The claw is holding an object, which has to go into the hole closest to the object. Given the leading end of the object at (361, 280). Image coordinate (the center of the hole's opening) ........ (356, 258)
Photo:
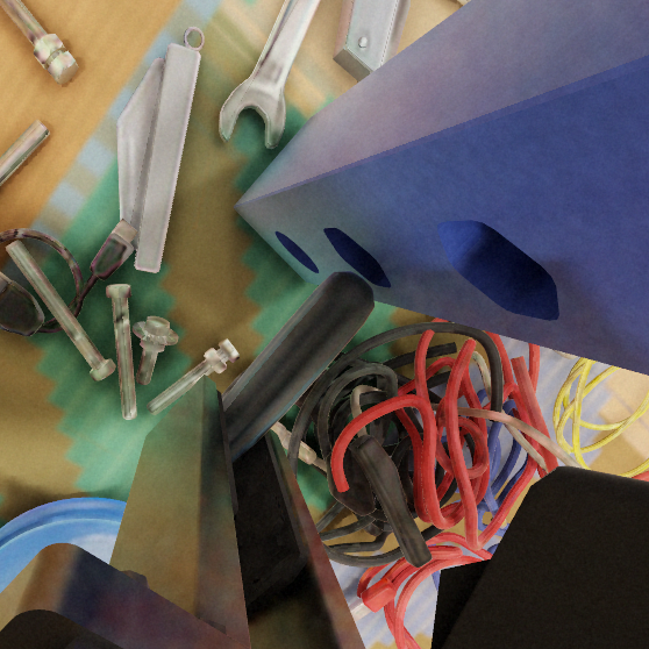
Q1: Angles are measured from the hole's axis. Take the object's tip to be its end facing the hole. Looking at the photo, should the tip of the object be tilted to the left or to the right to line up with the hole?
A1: To the right.
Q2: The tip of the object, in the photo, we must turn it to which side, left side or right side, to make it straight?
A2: right
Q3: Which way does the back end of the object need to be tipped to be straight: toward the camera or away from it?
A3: The back end needs to be tipped away from the camera.
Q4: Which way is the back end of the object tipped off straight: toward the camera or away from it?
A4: The back end is tipped toward the camera.
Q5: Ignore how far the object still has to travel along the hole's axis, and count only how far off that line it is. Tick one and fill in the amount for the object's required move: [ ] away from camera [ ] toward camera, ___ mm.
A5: Toward camera, 3.8 mm
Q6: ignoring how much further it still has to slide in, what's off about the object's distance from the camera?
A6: it's too far
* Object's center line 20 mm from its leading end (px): (307, 343)
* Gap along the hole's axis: 2.3 mm
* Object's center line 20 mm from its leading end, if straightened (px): (305, 342)
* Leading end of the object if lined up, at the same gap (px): (350, 265)
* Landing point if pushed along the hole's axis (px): (368, 273)
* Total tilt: 3°
